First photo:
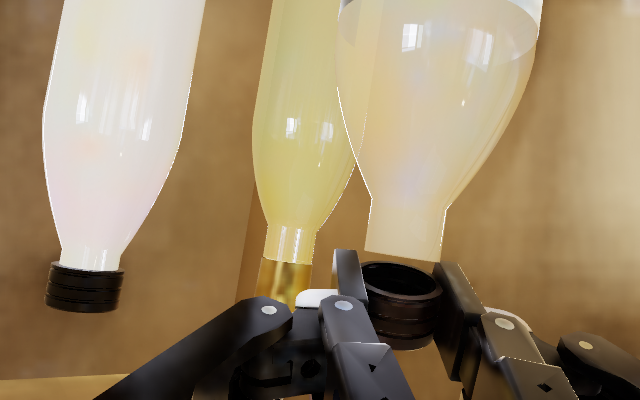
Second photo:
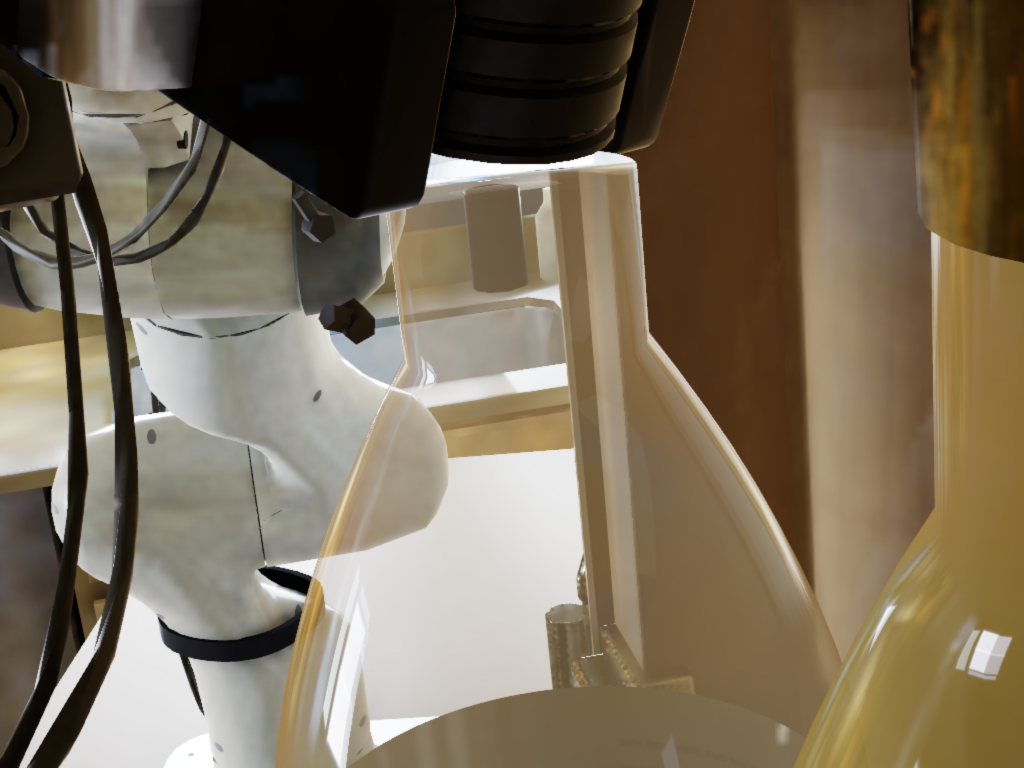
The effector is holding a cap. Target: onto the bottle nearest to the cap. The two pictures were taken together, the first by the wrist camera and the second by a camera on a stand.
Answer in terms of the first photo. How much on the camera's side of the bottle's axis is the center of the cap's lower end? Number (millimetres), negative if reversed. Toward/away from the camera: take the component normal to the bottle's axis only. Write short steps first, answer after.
The first photo: leading end at (397, 277), bottle at (401, 256)
The second photo: leading end at (466, 104), bottle at (509, 175)
Let g be the gap along the axis, d the offset away from the first photo's camera, and s the offset to the right in the first photo
s ≈ -0.3 mm
In the first photo it looks 7.2 mm out along the axis: 1.0 g - 0.02 d = 7.2
In the second photo it looks -3.6 mm across the axis (right is positive): 0.84 d + 0.54 s = -3.6
Solving: g = 7.1 mm, d = -4.1 mm
=> 4.1

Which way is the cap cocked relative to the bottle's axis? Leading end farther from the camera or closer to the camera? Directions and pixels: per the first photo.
Closer
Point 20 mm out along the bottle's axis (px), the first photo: (392, 316)
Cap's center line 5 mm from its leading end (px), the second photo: (474, 56)
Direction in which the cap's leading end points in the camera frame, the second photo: [-0.17, 0.86, 0.49]
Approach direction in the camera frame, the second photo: [0.10, 0.94, 0.32]
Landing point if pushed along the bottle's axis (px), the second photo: (473, 175)
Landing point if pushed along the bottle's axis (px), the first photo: (400, 256)
